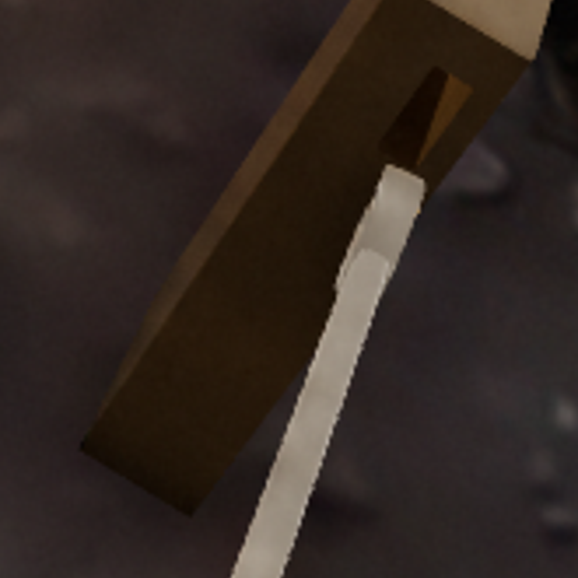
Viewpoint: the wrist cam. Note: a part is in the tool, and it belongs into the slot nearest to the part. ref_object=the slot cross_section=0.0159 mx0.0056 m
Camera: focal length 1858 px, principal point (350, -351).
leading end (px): (395, 194)
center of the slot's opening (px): (423, 119)
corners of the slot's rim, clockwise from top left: (434, 64), (474, 89), (414, 171), (375, 147)
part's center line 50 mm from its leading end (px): (273, 529)
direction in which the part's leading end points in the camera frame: [0.26, -0.39, 0.88]
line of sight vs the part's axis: 42°

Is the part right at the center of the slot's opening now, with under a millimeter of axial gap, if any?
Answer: no
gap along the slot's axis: 7.2 mm
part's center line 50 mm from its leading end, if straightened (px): (271, 532)
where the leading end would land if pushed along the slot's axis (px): (409, 156)
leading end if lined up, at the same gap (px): (410, 156)

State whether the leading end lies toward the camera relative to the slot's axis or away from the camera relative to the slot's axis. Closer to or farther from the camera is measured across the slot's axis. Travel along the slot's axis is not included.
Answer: away

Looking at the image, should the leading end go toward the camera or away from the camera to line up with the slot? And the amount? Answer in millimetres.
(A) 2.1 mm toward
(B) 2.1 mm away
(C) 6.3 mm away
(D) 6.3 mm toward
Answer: D

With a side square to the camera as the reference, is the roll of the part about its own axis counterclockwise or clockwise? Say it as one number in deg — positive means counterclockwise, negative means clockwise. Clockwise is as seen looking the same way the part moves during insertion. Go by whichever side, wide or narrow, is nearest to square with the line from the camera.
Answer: -4

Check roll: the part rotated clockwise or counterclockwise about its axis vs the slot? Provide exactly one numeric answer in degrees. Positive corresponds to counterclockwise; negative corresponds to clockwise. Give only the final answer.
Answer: 8

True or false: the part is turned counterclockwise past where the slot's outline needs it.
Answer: True
